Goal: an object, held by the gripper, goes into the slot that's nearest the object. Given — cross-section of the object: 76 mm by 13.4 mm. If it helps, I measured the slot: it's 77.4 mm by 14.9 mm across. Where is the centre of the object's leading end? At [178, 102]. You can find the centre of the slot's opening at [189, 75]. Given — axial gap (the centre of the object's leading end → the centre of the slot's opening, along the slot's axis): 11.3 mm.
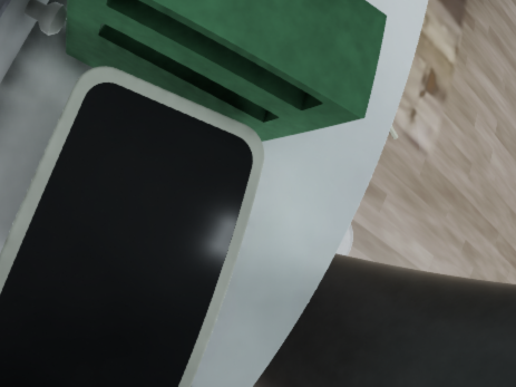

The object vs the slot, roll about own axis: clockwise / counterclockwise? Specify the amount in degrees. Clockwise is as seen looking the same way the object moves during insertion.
clockwise, 0.7 degrees
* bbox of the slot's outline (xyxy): [98, 22, 280, 122]
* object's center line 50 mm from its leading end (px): [133, 228]
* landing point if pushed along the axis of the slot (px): [190, 76]

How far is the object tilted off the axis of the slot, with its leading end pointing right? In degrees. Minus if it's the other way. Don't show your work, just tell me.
-5.9

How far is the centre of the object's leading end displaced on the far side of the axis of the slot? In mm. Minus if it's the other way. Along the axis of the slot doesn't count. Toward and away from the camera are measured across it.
0
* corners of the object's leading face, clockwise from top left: [104, 61], [258, 129], [242, 136], [98, 74]

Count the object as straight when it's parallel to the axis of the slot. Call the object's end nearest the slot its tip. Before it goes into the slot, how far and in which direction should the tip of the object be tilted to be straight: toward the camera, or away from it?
7.4° toward the camera

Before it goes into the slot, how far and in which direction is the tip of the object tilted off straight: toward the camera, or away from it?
7.4° away from the camera
